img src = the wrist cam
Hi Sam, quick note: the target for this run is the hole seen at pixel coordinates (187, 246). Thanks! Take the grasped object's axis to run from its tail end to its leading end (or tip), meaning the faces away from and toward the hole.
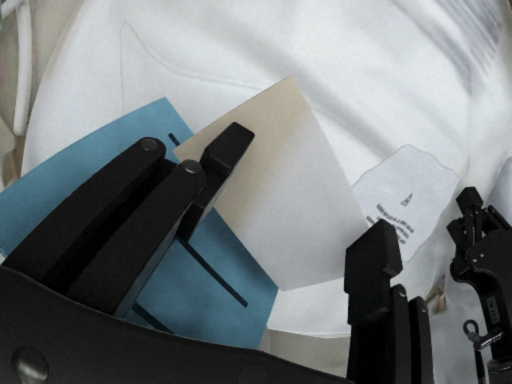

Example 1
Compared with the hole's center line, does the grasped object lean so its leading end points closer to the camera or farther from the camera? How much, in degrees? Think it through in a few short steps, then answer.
If it were straight, the grasped object would be seen about 48° from end-on
It's seen about 55° from end-on
Its tail end leans 55 - 48 = 7° farther from the camera, so its leading end points closer to the camera
Answer: 7° closer
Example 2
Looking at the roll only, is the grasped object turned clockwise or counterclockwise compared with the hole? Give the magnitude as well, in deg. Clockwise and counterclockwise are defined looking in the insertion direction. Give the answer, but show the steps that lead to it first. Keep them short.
Across its leading end, its midline runs from [173, 151] to [281, 290]
Matched to the hole, that would run from [173, 150] to [281, 291]
So it's rolled about 1° counterclockwise
Answer: 1° counterclockwise
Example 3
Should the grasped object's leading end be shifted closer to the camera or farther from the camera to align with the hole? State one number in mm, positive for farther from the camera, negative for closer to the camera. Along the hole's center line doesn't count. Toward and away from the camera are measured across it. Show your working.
Leading end at [234, 232], hole at [187, 246]
Gap along the axis ≈ 13.8 mm
Pushed straight in, it lands at [210, 240]
Its miss has a component of 23.2 px farther from the camera
Scale that way ≈ 1.95 px/mm
Offset = 23.2 / 1.95 = 11.9 mm
Answer: -11.9
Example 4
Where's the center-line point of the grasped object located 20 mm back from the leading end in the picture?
[280, 215]
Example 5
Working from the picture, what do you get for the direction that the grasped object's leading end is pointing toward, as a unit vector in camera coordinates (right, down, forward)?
[-0.82, 0.36, 0.46]
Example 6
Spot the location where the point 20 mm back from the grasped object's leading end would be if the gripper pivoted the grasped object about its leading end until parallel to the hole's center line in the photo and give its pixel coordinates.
[277, 216]
